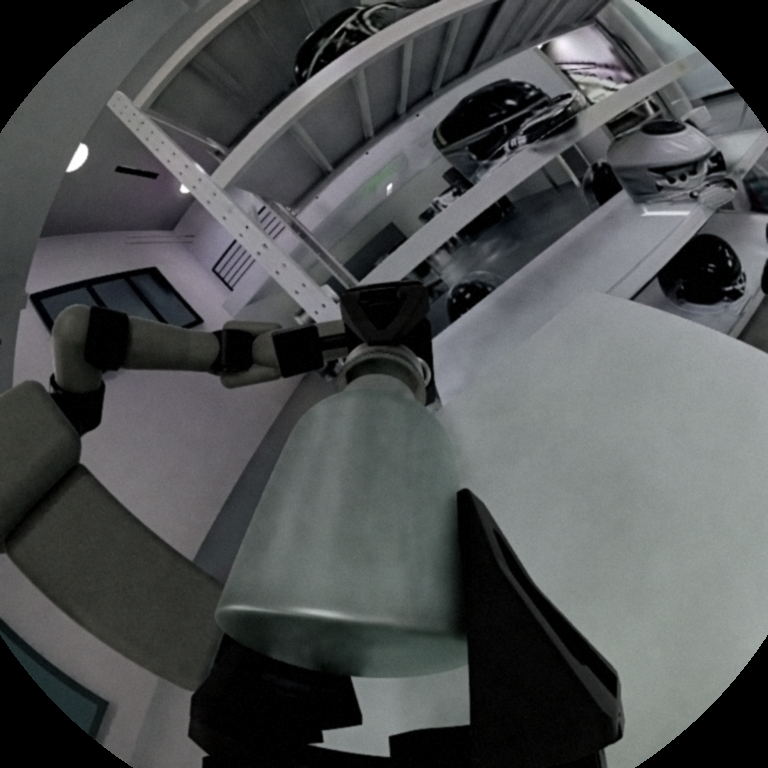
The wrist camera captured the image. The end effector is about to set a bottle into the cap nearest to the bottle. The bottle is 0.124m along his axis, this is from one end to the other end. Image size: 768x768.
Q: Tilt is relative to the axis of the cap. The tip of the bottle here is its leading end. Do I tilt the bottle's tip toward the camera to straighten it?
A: No.

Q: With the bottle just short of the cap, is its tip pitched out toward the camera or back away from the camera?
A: Out toward the camera

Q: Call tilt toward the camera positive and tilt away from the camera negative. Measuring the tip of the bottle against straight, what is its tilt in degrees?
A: +4°

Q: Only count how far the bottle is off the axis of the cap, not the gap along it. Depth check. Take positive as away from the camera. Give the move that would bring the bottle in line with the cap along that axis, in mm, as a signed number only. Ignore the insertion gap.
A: -3

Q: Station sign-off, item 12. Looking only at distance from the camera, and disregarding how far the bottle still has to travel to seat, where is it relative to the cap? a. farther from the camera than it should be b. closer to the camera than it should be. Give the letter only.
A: a

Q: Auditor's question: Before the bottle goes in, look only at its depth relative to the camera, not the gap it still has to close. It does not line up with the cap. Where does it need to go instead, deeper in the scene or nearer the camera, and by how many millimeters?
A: Nearer the camera, 3 mm
